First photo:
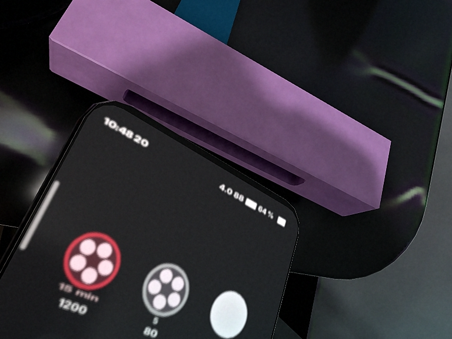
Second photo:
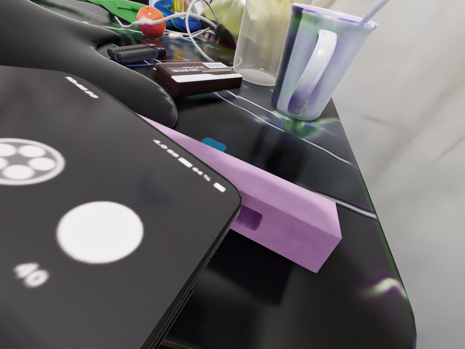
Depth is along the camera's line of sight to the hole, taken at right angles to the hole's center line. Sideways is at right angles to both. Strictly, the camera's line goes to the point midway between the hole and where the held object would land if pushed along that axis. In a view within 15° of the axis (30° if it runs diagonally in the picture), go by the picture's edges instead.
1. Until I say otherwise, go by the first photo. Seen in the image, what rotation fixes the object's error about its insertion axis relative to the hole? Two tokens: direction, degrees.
anticlockwise 12
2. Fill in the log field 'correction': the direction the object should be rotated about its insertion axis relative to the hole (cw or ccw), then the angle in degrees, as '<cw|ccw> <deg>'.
ccw 12
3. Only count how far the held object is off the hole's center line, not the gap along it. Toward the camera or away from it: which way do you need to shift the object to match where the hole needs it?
Away
